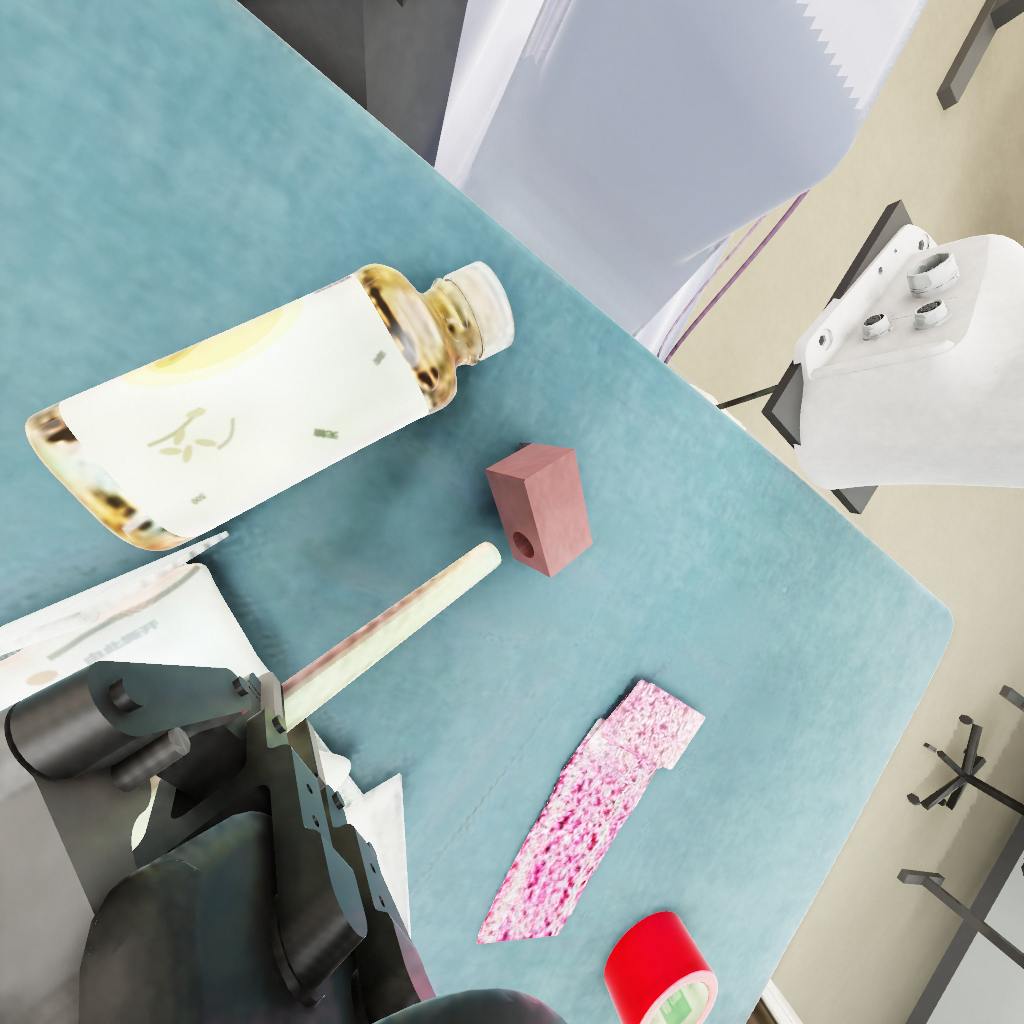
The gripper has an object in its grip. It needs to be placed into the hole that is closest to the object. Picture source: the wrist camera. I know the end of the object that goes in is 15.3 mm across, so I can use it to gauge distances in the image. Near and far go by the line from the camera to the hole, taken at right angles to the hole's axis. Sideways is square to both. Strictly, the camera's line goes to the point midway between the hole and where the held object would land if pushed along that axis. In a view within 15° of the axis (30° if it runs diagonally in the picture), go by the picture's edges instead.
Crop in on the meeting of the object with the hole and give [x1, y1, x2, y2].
[360, 460, 540, 640]
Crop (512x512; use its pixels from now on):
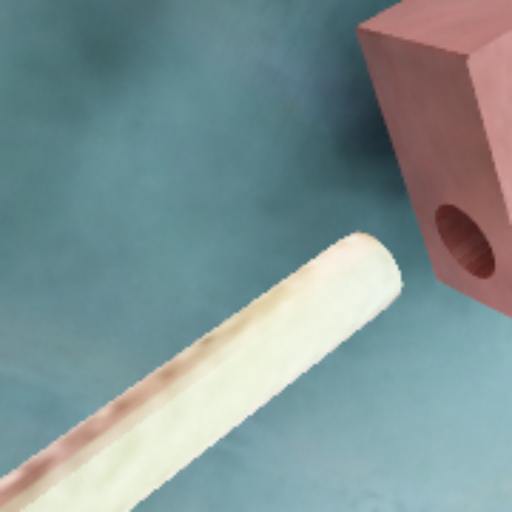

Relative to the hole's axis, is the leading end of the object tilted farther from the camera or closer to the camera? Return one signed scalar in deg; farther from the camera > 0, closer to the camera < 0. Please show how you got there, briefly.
If it were straight, the object would be seen about 68° from end-on
It's seen about 62° from end-on
Its tail end leans 68 - 62 = 6° closer to the camera, so its leading end points farther from the camera
Answer: 6
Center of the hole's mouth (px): (464, 241)
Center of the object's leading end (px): (379, 261)
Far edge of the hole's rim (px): (449, 251)
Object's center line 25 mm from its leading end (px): (280, 335)
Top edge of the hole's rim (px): (439, 205)
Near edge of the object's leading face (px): (393, 250)
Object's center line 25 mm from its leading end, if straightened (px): (273, 335)
